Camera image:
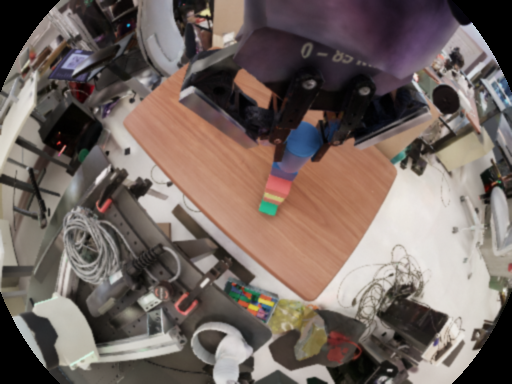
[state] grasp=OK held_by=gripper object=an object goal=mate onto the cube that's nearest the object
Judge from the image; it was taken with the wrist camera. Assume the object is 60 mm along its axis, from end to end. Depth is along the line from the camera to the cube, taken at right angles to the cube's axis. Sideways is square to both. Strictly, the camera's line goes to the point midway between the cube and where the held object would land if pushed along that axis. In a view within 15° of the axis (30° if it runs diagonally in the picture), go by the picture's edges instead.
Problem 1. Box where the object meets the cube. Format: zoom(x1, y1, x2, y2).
zoom(240, 120, 340, 220)
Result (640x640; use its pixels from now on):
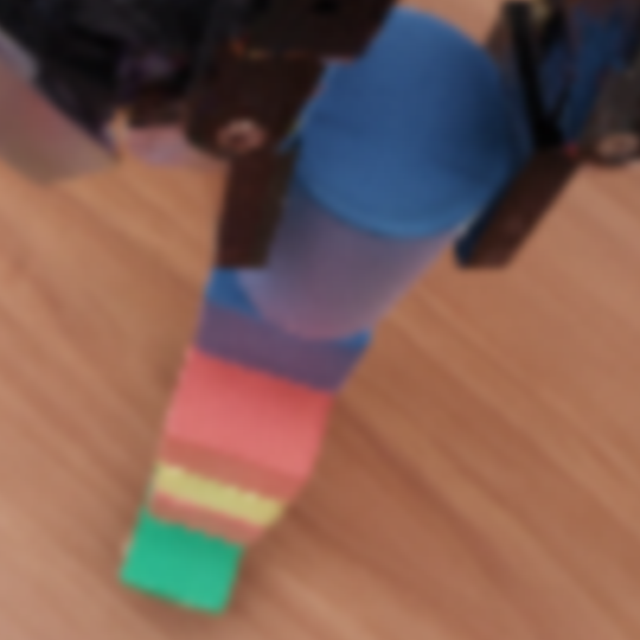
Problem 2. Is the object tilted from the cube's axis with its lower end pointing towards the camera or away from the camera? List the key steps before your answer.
If it were straight, the object would be seen about 24° from end-on
It's seen about 18° from end-on
Its top leans 24 - 18 = 6° towards the camera, so its lower end points away from the camera
Answer: Away
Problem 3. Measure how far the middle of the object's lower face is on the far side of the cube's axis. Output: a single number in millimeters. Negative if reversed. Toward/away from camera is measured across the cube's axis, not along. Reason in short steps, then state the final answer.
Lower end at (322, 251), cube at (309, 247)
Gap along the axis ≈ 7.8 mm
Pushed straight on, it lands at (314, 268)
Its miss has a component of 17.0 px towards the camera
Scale that way ≈ 5.28 px/mm
Offset = 17.0 / 5.28 = 3.2 mm
Answer: -3.2
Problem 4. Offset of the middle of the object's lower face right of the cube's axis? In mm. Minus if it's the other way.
2.3
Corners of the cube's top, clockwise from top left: (249, 150), (410, 201), (370, 351), (201, 297)
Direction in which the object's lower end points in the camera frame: [0.02, 0.09, 1.00]
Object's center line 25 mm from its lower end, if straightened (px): (349, 187)
